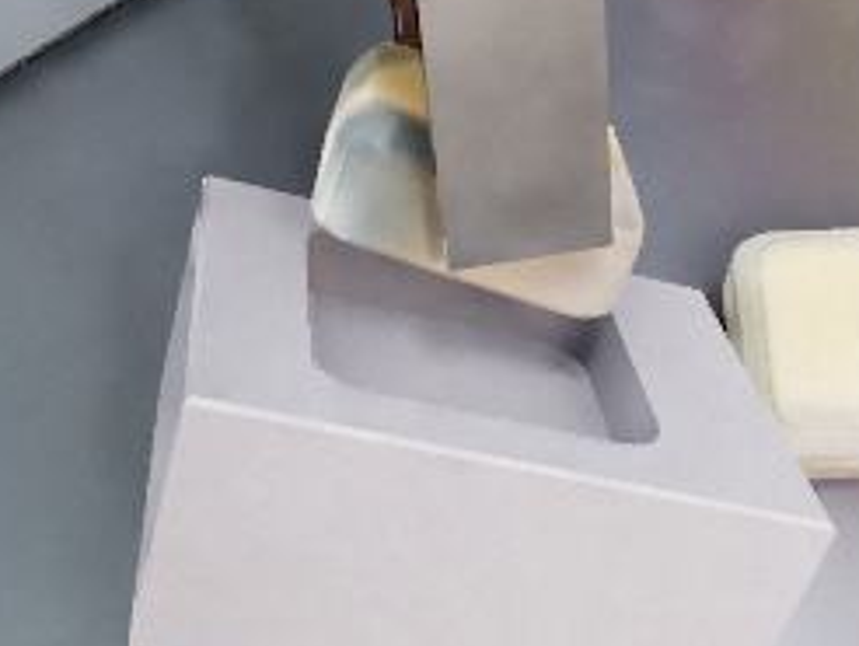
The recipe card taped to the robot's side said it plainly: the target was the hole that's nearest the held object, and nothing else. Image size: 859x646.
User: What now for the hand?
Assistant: Swing the held object's rear end 3° to the left, pivoting on its leading end. Roll it 6° anticlockwise, as seen from its rear end. Move the held object 5 mm to the right and 19 mm nearer to the camera. Then slide it straight in.
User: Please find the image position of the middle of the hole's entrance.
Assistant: (474, 329)
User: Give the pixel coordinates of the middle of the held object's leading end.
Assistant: (459, 224)
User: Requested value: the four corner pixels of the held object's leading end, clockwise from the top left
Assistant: (325, 129), (583, 218), (613, 333), (305, 231)
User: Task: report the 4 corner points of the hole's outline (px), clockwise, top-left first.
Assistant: (303, 221), (601, 290), (673, 454), (311, 380)
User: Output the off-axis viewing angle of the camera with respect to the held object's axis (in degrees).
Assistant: 71°
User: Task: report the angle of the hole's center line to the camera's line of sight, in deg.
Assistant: 66°
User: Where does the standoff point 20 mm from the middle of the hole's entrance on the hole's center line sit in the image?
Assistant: (538, 145)
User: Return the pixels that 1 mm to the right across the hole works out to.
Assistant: 9.8
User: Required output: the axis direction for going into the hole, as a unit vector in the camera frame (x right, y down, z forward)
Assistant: [-0.27, 0.80, 0.53]
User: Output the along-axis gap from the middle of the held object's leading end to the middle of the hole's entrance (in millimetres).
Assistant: 3 mm
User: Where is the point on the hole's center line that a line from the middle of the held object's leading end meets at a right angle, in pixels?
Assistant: (483, 304)
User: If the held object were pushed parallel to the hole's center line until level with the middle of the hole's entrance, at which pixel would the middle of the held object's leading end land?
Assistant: (451, 248)
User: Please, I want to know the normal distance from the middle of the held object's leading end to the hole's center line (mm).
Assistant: 20 mm
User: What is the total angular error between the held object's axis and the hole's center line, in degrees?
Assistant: 4°
